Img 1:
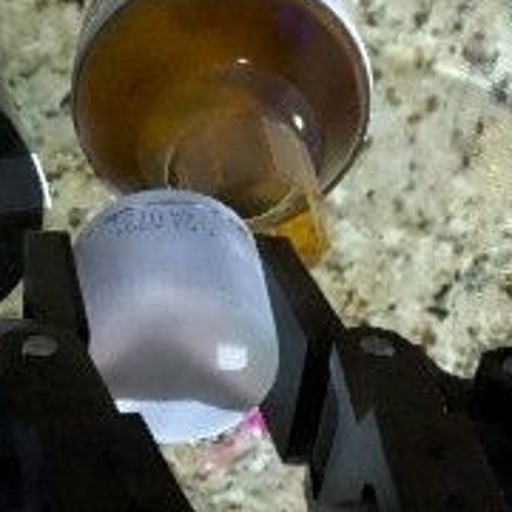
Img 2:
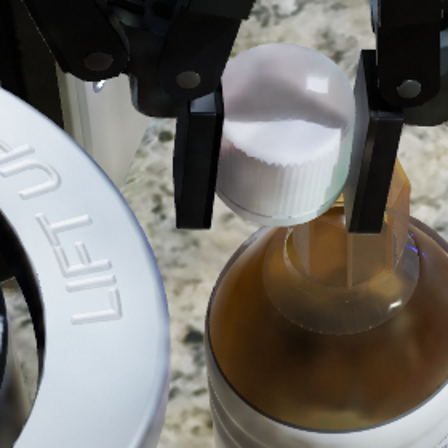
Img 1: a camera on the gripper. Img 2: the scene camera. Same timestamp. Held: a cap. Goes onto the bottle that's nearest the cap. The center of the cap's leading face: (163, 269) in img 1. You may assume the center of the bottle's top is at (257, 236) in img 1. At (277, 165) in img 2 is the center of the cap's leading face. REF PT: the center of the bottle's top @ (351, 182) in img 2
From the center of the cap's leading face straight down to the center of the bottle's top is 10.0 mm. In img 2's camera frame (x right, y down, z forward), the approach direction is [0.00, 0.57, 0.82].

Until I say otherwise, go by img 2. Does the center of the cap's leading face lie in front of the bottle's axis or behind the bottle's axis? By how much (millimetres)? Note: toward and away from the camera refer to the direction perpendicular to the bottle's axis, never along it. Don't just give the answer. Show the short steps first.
Img 2: leading end at (277, 165), bottle at (351, 182)
Img 1: leading end at (163, 269), bottle at (257, 236)
Let g be the gap along the axis, d the offset away from img 2's camera, and s the offset to the right in img 2
s ≈ -15.8 mm
In img 2 it looks 3.7 mm out along the axis: 0.6 g + 0.8 d + 0.02 s = 3.7
In img 1 it looks 2.2 mm out along the axis: 0.51 g - 0.8 d + 0.31 s = 2.2
Solving: g = 10.0 mm, d = -2.5 mm
Final answer: In front, 2.5 mm
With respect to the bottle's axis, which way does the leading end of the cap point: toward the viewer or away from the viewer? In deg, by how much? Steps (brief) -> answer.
If it were straight, the cap would be seen about 38° from end-on
It's seen about 32° from end-on
Its back end leans 38 - 32 = 6° toward the viewer, so its leading end points away from the viewer
Final answer: Away, 6°
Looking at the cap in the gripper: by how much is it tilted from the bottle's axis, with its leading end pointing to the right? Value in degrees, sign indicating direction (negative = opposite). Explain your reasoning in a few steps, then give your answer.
Leading end at (277, 165)
20 mm back along its center line: (281, 113)
If it were straight, that would be at (275, 106)
The difference has a component of 6.0 px to the right
At about 4.83 px/mm, that's 6.0 / 4.83 = 1.2 mm
Its back end leans asin(1.2 / 20) = 3° that way, so its leading end points to the left
Final answer: -3
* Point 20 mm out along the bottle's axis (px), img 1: (270, 303)
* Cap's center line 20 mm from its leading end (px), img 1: (172, 353)
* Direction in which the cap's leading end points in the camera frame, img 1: [0.06, -0.58, 0.81]
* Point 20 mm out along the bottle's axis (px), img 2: (351, 125)
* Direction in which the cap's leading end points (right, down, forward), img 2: [-0.06, 0.49, 0.87]
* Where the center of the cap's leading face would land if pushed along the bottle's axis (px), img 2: (278, 193)
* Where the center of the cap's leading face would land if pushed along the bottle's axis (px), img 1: (162, 238)
